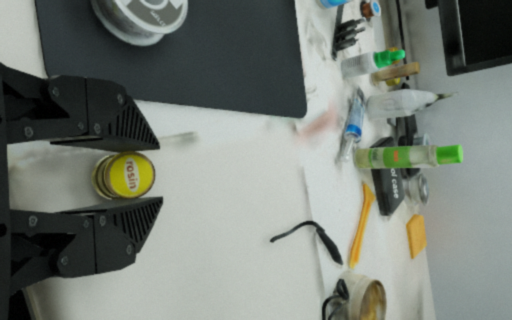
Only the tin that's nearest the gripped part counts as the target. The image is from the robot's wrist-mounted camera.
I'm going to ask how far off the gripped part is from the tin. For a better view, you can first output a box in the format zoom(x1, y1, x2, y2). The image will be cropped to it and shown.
zoom(70, 130, 170, 230)
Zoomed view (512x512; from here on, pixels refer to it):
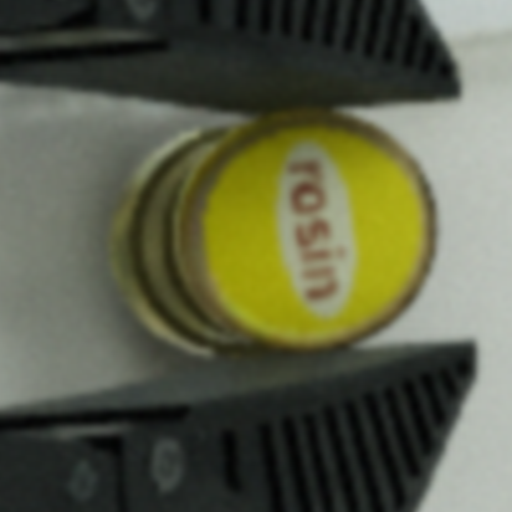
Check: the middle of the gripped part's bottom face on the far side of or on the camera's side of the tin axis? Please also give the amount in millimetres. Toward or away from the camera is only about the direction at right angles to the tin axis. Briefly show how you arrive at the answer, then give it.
Leading end at (304, 231), tin at (272, 238)
Gap along the axis ≈ 4.5 mm
Pushed straight on, it lands at (289, 232)
Its miss has a component of 17.7 px away from the camera
Scale that way ≈ 7.8 px/mm
Offset = 17.7 / 7.8 = 2.3 mm
So: 2.3 mm to the far side
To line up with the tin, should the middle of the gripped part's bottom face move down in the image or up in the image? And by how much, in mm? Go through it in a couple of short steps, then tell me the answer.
Leading end at (304, 231), tin at (272, 238)
Gap along the axis ≈ 4.5 mm
Pushed straight on, it lands at (289, 232)
Its miss has a component of 4.5 px up in the image
Scale that way ≈ 7.86 px/mm
Offset = 4.5 / 7.86 = 0.6 mm
So: 0.6 mm down
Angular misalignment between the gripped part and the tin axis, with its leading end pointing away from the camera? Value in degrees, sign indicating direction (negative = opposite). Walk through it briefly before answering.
If it were straight, the gripped part would be seen about 24° from end-on
It's seen about 8° from end-on
Its tail end leans 24 - 8 = 16° towards the camera, so its leading end points away from the camera
So: +16
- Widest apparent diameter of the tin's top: 213 px
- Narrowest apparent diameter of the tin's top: 208 px
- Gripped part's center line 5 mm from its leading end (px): (310, 230)
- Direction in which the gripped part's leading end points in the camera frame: [-0.49, 0.07, 0.87]
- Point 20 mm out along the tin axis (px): (342, 233)
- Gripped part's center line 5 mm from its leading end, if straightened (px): (322, 230)
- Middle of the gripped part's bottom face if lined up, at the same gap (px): (287, 237)
